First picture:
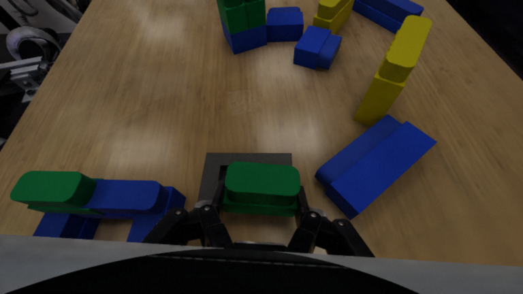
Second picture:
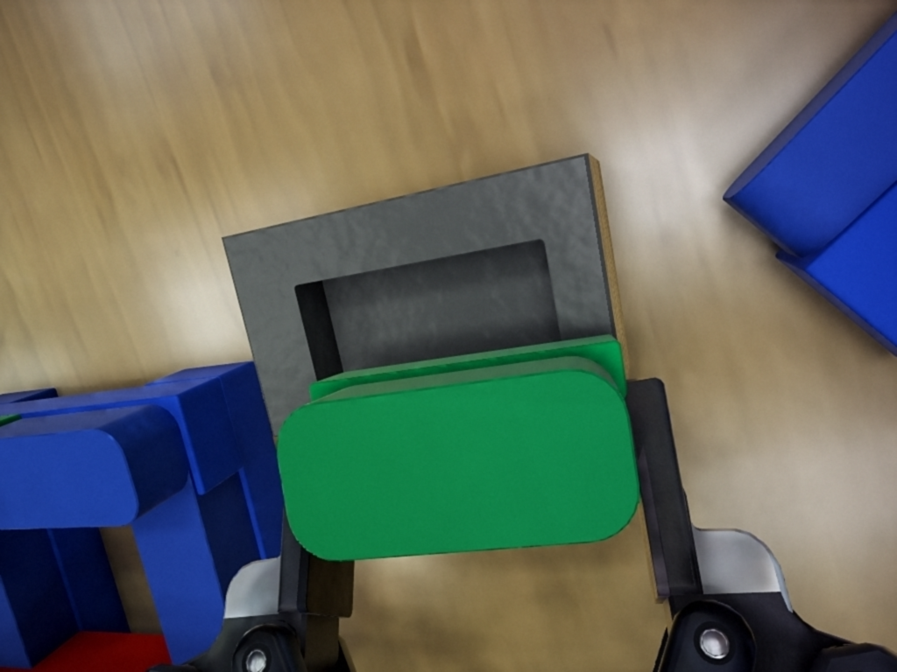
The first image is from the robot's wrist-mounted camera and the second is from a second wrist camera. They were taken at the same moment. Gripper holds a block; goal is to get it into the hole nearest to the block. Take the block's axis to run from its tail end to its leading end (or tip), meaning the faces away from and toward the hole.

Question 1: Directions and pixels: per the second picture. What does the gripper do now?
Tilt the block's tail end 6 deg to the left and 9 deg toward the bottom of the picture, pivoting on its leading end. Move the block 16.8 mm to the left and 18.4 mm toward the top of the picture. Then guide it straight in.
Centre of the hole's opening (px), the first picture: (249, 180)
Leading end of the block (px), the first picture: (259, 198)
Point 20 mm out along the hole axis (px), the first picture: (246, 172)
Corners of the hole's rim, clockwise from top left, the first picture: (220, 165), (280, 165), (280, 196), (216, 194)
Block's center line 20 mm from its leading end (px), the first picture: (261, 188)
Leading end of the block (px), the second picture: (481, 421)
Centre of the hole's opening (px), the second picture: (423, 330)
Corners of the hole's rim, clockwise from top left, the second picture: (293, 285), (543, 238), (568, 379), (323, 406)
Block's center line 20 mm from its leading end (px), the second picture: (466, 442)
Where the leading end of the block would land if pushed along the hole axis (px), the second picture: (489, 409)
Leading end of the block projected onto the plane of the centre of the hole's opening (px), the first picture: (260, 201)
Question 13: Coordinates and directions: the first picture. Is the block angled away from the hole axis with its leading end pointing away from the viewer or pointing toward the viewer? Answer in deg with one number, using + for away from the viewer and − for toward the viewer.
-5
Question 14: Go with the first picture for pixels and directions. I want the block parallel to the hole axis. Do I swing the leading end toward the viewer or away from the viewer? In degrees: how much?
5 deg away
